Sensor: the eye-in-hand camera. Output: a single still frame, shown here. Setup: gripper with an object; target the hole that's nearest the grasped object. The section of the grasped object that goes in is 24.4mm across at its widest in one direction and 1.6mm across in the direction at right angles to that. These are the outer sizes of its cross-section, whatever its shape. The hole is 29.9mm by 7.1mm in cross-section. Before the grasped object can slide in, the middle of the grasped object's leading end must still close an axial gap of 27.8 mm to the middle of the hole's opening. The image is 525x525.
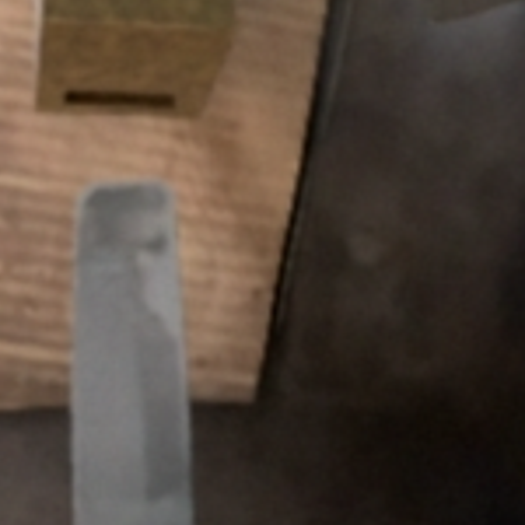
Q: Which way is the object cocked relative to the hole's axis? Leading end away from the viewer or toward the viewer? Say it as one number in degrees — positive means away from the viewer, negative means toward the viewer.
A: -4

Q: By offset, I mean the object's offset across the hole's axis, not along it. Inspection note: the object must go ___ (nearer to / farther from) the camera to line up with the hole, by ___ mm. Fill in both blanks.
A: Farther from, 9.5 mm

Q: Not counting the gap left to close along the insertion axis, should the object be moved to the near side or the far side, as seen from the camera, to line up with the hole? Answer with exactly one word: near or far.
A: far

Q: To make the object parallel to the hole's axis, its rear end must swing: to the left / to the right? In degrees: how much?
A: 0 degrees

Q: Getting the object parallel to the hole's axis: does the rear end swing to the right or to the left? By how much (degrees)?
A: 0 degrees

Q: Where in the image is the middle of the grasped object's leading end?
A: [125, 181]

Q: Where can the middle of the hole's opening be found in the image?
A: [121, 99]

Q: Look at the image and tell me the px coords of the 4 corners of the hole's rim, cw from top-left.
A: [64, 90], [180, 94], [175, 108], [62, 104]

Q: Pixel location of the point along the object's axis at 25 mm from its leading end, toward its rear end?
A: [128, 285]

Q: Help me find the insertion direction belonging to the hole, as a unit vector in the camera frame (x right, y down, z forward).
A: [-0.03, -0.91, 0.40]

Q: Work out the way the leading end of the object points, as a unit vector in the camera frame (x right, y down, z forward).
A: [-0.02, -0.94, 0.33]

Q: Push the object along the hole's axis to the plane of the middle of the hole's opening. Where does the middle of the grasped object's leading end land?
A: [121, 79]

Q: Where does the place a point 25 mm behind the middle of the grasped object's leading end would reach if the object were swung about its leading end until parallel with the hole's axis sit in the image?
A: [129, 282]
